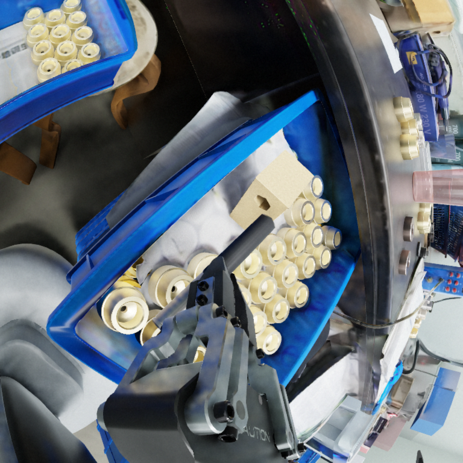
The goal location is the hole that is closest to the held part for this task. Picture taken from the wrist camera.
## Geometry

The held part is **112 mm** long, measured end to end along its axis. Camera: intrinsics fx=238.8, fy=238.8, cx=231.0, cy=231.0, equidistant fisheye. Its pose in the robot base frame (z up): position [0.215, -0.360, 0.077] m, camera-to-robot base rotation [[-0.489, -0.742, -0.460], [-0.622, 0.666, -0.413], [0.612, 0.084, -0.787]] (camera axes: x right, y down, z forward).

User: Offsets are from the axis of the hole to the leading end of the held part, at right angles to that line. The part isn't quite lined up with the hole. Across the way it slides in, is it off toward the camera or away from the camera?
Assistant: toward
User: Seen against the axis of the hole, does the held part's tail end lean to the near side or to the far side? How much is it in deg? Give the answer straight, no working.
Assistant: near side, 1°
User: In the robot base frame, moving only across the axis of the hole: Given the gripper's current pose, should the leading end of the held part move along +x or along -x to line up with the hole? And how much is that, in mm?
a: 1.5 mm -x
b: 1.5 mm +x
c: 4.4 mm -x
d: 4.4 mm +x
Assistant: d
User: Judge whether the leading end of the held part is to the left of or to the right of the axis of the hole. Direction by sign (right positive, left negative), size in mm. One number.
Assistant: +13.5
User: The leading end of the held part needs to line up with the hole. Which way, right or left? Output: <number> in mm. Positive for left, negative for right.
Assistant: +13.5
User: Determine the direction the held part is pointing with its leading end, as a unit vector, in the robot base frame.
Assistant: [-0.06, -1.00, 0.02]
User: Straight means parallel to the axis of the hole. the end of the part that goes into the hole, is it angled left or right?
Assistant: right
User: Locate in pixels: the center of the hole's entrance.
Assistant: (262, 202)
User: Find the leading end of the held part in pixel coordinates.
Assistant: (267, 221)
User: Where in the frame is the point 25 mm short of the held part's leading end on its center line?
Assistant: (247, 241)
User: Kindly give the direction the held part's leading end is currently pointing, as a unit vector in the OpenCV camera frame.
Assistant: [0.66, -0.62, 0.42]
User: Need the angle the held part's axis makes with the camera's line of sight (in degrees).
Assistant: 57°
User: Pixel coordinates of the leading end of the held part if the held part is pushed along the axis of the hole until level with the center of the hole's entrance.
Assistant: (279, 207)
